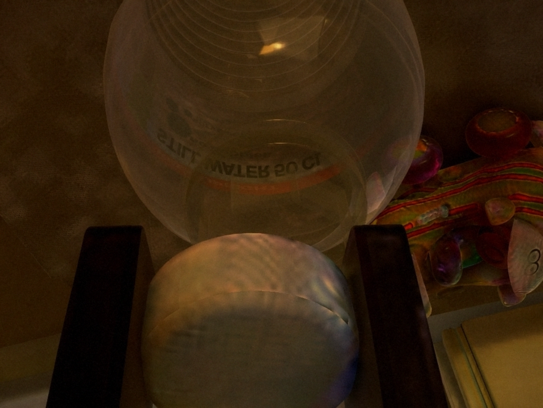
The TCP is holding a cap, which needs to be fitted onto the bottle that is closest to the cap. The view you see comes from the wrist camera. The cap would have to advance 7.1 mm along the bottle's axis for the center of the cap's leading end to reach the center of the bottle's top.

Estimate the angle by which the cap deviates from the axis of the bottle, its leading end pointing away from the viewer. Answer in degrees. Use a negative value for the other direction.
4
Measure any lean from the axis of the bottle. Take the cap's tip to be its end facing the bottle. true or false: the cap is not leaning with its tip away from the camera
false
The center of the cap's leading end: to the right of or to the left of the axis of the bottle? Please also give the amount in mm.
Left, 4.8 mm
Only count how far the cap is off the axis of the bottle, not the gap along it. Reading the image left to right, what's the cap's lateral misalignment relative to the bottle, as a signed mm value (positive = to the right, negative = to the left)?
-4.8 mm
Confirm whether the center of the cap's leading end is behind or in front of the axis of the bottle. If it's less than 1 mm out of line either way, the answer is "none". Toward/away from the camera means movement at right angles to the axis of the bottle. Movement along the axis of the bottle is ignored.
Behind
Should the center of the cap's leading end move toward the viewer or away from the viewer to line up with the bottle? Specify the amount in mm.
Toward, 3.3 mm
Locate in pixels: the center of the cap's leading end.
(249, 313)
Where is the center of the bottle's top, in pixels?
(279, 258)
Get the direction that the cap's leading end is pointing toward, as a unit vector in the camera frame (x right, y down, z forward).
[-0.06, -0.58, 0.81]
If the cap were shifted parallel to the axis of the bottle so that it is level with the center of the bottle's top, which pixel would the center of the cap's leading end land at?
(247, 276)
